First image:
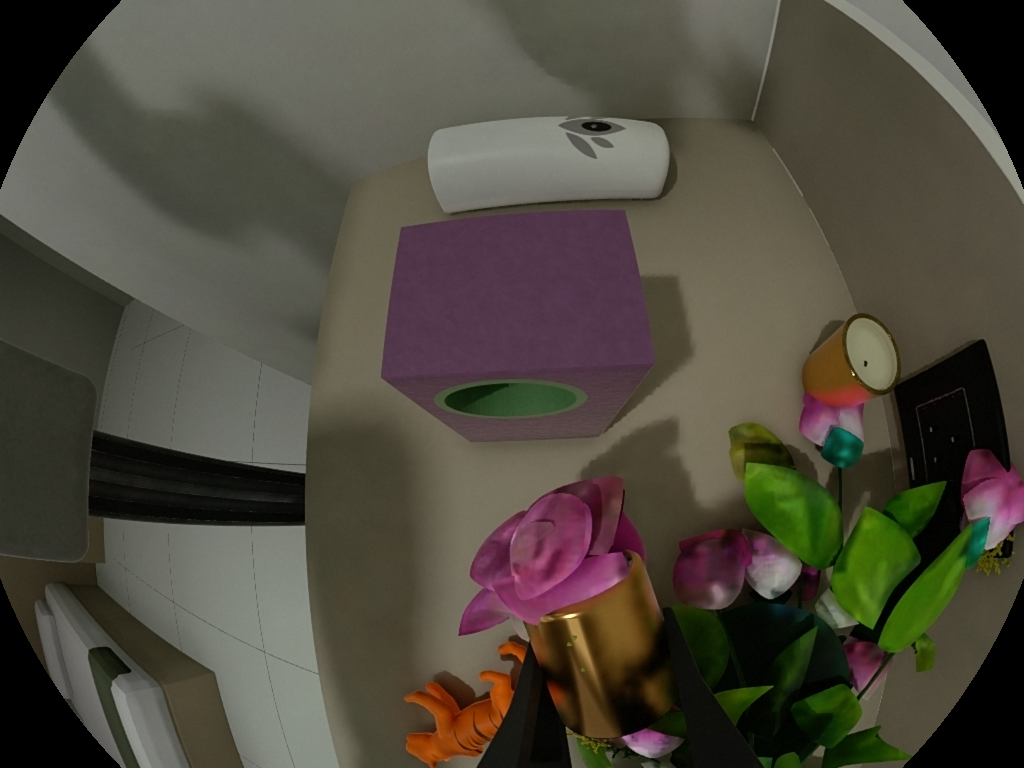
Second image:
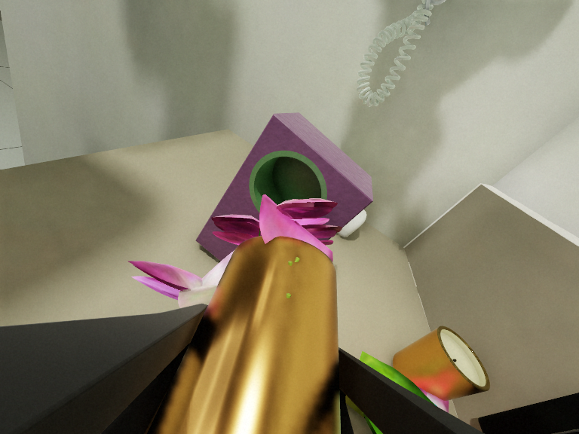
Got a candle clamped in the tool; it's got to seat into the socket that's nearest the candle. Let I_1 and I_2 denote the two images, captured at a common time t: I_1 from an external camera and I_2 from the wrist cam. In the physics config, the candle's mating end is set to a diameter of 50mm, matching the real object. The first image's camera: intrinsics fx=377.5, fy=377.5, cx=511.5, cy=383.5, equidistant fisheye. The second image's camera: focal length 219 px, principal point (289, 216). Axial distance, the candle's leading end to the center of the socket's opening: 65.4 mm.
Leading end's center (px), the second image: (284, 265)
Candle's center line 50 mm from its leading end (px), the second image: (253, 407)
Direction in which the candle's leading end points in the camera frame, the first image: [-0.33, -0.94, 0.12]
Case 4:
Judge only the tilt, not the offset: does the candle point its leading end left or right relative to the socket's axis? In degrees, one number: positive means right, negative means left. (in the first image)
-17.4
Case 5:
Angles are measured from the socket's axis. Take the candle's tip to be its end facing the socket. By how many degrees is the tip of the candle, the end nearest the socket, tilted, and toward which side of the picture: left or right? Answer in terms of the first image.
17.4° to the left
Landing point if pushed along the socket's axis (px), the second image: (313, 209)
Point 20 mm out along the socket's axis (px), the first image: (511, 454)
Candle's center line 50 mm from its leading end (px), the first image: (612, 674)
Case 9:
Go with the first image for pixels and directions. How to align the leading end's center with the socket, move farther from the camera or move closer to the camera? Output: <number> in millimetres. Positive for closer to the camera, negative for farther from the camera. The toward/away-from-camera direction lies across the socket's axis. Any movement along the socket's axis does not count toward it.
-4
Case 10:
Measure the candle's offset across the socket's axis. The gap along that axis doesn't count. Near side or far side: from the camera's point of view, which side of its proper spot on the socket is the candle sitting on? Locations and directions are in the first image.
Near side
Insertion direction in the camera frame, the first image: [-0.02, -0.96, 0.29]
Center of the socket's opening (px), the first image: (510, 402)
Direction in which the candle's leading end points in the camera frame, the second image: [0.17, -0.71, 0.69]
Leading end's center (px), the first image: (577, 575)
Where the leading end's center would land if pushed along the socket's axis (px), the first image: (570, 397)
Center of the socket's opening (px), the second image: (286, 192)
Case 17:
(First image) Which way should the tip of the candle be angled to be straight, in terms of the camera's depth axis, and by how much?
Away from the camera, 11.5°
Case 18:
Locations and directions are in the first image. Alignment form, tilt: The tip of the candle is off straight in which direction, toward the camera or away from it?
The tip is off straight by 11.5° toward the camera.
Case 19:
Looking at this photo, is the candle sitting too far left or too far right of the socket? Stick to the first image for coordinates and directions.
It's sitting too far right.
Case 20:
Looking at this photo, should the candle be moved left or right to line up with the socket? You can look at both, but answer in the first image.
It should be moved left.
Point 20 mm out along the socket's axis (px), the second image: (276, 202)
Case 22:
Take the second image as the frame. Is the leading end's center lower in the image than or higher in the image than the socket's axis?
Lower
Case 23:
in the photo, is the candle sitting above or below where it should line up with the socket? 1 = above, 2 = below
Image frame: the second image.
2
